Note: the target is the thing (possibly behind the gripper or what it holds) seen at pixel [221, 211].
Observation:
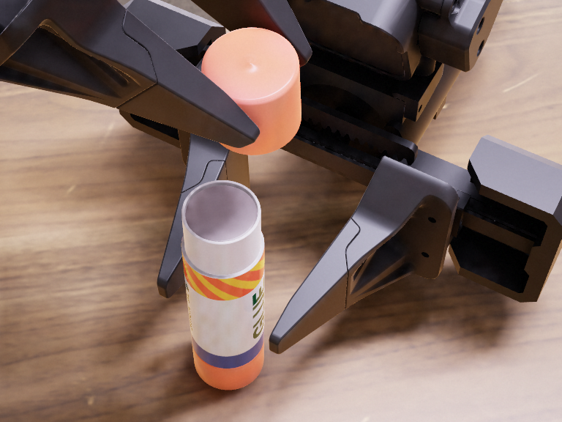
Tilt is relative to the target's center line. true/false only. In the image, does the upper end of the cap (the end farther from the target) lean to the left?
true
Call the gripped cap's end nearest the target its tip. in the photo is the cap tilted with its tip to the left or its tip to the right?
right
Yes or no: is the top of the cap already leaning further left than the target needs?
yes
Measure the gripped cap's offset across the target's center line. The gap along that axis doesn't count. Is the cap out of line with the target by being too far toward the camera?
No
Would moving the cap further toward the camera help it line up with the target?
Yes
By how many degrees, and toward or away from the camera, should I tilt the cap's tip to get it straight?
6 degrees, toward the camera.
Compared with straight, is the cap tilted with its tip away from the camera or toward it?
It's tilted with its tip away from the camera.
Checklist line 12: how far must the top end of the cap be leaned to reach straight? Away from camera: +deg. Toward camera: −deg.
6°
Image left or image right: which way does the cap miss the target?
Image right
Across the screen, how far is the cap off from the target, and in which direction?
11 mm to the right
